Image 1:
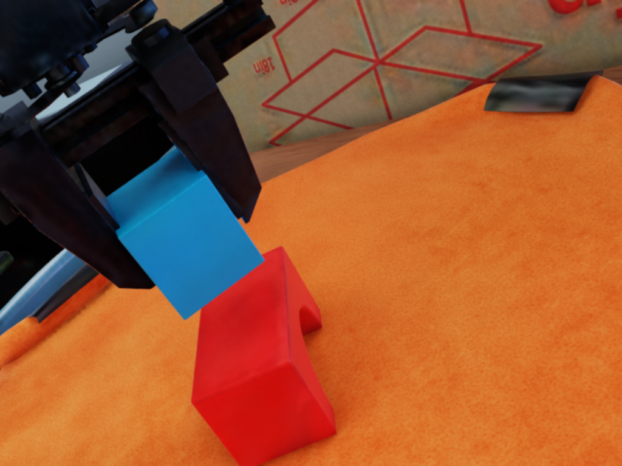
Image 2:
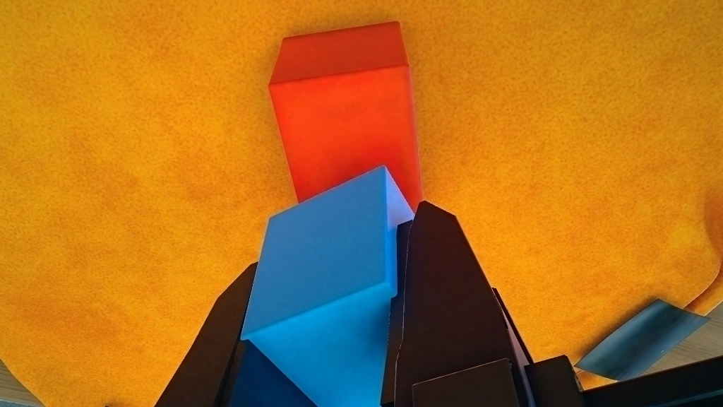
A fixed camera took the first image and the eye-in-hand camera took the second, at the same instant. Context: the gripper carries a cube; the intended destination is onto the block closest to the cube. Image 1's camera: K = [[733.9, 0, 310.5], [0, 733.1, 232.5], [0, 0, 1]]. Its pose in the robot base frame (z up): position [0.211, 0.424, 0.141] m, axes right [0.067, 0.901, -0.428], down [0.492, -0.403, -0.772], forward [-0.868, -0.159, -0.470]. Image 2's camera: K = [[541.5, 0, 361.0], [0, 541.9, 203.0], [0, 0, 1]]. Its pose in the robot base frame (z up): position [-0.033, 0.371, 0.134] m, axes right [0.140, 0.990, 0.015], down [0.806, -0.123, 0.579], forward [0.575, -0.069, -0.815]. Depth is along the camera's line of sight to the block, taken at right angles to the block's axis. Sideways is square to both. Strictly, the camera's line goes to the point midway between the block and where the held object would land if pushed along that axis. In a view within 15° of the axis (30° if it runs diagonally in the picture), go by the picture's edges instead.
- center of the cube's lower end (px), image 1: (210, 269)
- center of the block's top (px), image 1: (240, 314)
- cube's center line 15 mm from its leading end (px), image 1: (181, 229)
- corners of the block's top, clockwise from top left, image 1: (202, 279), (282, 244), (290, 360), (189, 402)
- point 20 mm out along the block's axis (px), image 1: (206, 262)
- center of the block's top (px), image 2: (358, 194)
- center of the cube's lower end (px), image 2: (359, 243)
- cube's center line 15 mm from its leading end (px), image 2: (358, 299)
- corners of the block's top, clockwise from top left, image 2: (266, 84), (410, 64), (430, 278), (319, 291)
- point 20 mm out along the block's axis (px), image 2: (359, 250)
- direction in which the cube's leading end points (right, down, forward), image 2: [0.02, -0.62, 0.79]
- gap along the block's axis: 17.7 mm
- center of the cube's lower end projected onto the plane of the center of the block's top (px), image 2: (358, 194)
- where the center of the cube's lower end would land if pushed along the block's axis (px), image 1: (241, 314)
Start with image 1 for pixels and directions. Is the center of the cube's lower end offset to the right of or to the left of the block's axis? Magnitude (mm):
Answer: 0.0 mm
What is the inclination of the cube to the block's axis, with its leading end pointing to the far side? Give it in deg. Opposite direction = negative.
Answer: 1
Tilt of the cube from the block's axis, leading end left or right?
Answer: right
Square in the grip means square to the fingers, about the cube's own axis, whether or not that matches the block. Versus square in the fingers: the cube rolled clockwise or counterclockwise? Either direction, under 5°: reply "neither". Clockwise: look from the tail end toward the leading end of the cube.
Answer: neither
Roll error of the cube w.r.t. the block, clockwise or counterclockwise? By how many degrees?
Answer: 20° counterclockwise
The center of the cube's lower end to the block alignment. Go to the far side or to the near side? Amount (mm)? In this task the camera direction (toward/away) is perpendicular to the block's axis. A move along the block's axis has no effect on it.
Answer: 0.0 mm
